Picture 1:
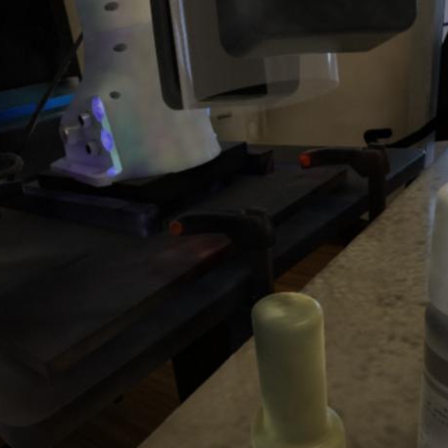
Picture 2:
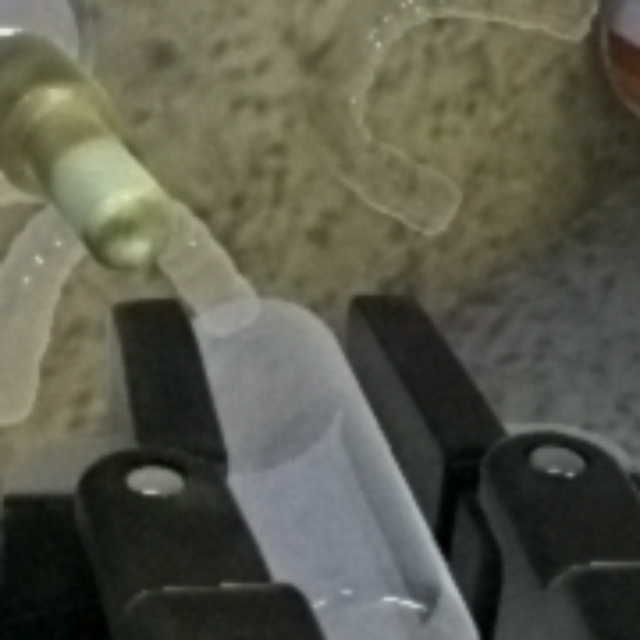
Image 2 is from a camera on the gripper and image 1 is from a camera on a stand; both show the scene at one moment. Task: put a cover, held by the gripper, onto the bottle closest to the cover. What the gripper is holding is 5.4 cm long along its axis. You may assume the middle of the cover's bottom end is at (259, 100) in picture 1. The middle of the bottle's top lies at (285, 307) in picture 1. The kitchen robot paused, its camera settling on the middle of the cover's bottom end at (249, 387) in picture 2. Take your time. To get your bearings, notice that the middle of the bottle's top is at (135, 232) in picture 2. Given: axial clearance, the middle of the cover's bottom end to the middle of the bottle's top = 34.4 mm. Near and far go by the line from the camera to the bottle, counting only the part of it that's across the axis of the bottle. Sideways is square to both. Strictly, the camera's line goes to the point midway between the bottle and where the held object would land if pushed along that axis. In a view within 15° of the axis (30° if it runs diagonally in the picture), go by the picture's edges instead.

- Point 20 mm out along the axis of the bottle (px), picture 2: (197, 309)
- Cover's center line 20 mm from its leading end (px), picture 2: (285, 477)
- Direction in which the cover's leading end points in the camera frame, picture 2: [-0.02, -0.37, 0.93]
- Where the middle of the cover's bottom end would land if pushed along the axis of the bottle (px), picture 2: (135, 244)
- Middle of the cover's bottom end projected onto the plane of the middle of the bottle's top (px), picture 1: (277, 310)
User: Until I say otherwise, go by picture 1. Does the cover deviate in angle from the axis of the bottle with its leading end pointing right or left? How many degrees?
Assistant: 1.1° right
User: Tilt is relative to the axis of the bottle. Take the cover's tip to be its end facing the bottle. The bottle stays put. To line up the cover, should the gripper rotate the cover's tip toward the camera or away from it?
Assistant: Rotate the tip 16.2° away from the camera.
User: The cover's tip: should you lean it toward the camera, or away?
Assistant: away
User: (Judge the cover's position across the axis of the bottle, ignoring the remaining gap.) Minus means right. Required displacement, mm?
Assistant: -1 mm
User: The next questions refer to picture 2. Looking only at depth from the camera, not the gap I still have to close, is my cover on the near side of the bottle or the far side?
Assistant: It's on the far side.
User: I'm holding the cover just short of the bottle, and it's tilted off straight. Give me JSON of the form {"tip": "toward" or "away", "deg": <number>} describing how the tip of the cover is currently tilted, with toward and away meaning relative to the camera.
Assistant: {"tip": "away", "deg": 14.3}
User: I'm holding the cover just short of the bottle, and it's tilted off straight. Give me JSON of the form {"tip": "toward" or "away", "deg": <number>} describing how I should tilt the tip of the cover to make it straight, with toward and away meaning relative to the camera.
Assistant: {"tip": "toward", "deg": 14.3}
